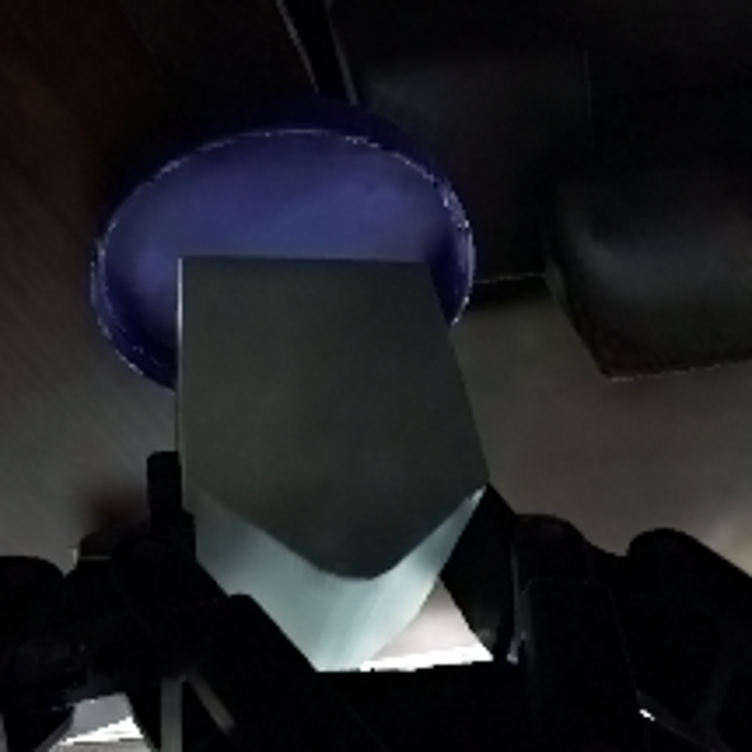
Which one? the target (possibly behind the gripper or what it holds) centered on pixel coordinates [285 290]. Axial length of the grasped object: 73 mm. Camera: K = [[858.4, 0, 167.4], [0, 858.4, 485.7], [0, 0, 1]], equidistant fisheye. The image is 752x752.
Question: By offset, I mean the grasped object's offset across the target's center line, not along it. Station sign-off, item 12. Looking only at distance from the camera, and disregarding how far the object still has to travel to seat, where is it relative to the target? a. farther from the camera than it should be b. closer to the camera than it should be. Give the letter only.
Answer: b
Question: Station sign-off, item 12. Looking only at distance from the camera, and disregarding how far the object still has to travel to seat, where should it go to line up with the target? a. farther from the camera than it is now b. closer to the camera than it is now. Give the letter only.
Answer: a
